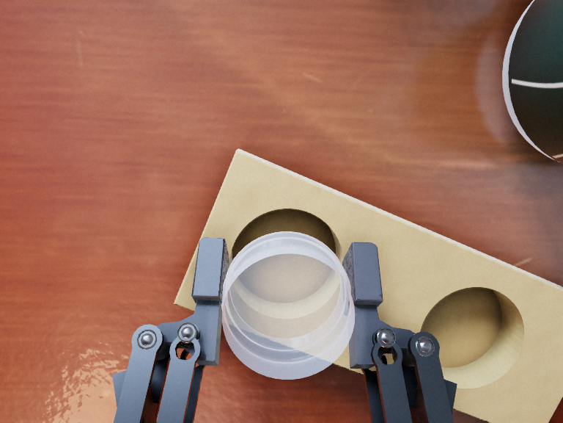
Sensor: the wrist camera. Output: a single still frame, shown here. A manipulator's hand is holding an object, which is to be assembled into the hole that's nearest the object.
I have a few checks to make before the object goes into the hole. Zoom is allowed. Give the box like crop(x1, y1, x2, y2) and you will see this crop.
crop(170, 130, 390, 350)
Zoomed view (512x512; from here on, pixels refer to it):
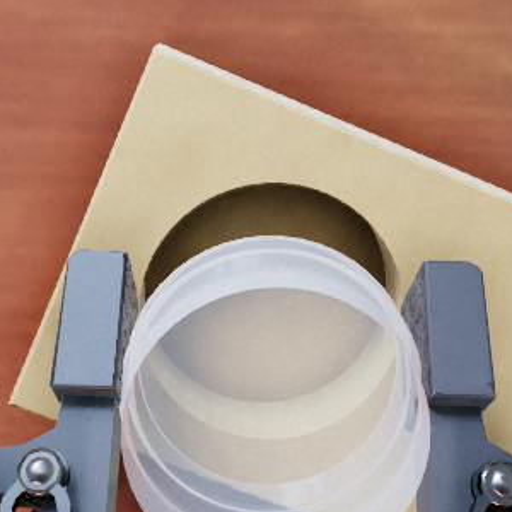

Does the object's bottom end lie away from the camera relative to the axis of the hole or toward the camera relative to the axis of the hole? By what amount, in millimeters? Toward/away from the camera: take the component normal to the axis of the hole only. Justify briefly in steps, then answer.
Leading end at (268, 363), hole at (272, 313)
Gap along the axis ≈ 11.6 mm
Pushed straight in, it lands at (263, 336)
Its miss has a component of 20.5 px away from the camera
Scale that way ≈ 6.71 px/mm
Offset = 20.5 / 6.71 = 3.1 mm
Answer: Away, 3.1 mm

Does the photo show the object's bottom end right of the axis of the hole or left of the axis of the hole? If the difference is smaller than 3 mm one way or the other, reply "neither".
neither

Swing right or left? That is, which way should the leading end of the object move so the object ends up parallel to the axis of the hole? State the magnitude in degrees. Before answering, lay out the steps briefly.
Leading end at (268, 363)
20 mm back along its center line: (274, 421)
If it were straight, that would be at (279, 421)
The difference has a component of 5.1 px left
At about 8.78 px/mm, that's 5.1 / 8.78 = 0.6 mm
Its tail end leans asin(0.6 / 20) = 2° that way, so its leading end points right
Answer: Left, 2°

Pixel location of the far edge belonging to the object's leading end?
(294, 482)

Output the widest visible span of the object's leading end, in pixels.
261 px

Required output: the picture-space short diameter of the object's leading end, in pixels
248 px

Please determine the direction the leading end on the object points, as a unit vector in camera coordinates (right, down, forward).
[-0.03, -0.17, 0.99]

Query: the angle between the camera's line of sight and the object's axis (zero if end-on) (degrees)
19°

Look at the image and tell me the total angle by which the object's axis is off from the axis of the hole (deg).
2°

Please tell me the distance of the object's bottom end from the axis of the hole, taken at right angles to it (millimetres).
3.6 mm
